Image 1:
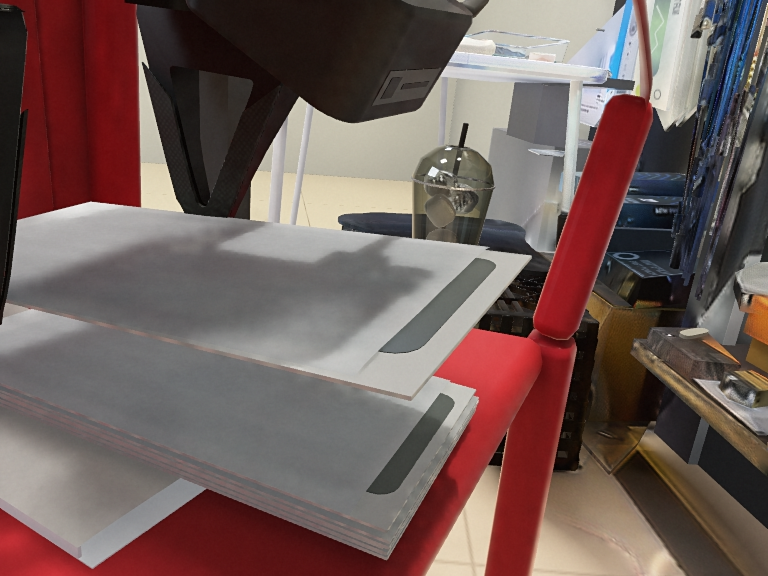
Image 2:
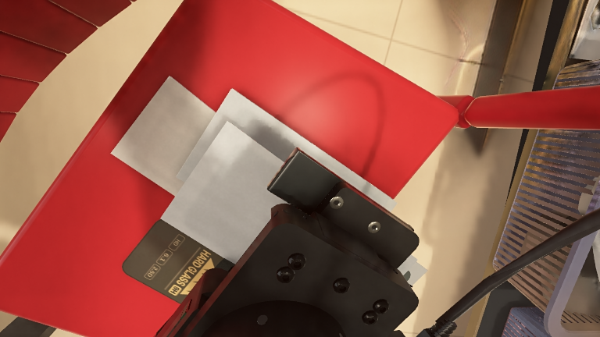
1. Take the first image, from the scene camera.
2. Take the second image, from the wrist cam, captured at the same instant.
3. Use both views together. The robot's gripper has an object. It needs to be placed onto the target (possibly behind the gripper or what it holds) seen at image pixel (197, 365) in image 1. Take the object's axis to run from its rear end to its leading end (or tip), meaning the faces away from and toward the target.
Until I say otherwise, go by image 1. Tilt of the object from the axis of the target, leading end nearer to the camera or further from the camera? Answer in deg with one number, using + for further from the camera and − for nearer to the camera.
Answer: 0
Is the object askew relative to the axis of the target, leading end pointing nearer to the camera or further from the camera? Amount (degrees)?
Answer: 0 degrees
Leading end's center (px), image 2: [300, 244]
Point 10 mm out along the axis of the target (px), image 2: [295, 194]
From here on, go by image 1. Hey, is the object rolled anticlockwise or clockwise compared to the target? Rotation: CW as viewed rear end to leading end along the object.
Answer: Clockwise
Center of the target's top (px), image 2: [293, 190]
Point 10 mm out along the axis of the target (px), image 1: [197, 338]
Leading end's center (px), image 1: [188, 262]
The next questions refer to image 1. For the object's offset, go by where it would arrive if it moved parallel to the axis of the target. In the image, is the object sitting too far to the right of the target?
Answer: No
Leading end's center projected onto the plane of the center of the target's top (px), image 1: [188, 402]
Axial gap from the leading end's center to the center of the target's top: 45.5 mm
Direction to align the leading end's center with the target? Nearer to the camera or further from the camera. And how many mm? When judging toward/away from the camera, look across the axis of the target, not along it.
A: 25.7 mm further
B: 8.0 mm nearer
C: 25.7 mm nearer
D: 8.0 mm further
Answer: A
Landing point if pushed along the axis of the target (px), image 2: [293, 218]
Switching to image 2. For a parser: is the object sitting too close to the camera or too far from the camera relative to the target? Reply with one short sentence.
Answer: It is too far from the camera.
